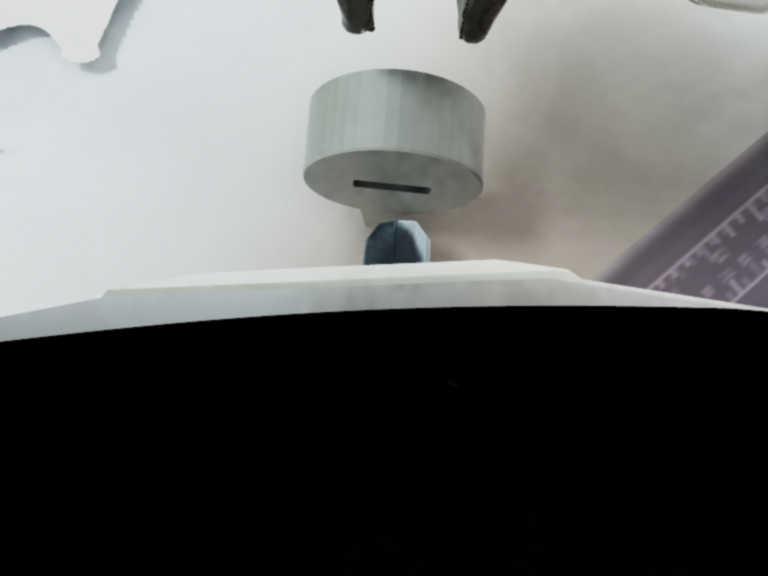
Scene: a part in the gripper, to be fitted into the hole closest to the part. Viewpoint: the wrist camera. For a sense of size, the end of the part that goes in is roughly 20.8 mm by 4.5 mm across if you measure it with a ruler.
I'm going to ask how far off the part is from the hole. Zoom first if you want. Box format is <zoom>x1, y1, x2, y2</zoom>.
<zoom>340, 100, 510, 270</zoom>
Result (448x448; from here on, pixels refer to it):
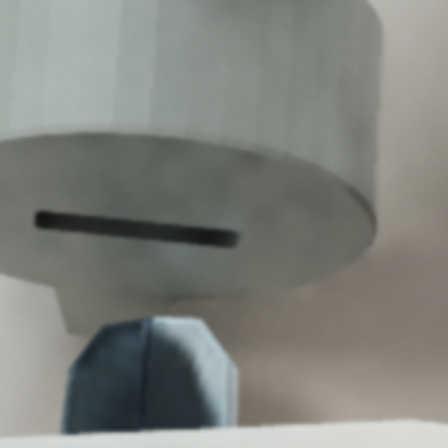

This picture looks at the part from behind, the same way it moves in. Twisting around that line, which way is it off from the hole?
Counterclockwise.

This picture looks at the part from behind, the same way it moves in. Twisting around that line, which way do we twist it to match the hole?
Clockwise.

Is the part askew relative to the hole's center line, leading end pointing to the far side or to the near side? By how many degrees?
8° to the far side

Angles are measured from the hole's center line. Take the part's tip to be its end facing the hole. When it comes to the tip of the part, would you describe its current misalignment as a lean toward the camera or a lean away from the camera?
Away

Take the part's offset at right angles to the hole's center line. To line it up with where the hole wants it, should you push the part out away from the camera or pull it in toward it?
Pull in

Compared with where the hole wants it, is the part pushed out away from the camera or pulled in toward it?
Pushed out
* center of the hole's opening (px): x=137, y=229
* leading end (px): x=155, y=322
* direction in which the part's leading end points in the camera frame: [0.07, -0.95, 0.29]
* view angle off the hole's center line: 70°
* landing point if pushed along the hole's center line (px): x=157, y=294
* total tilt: 8°
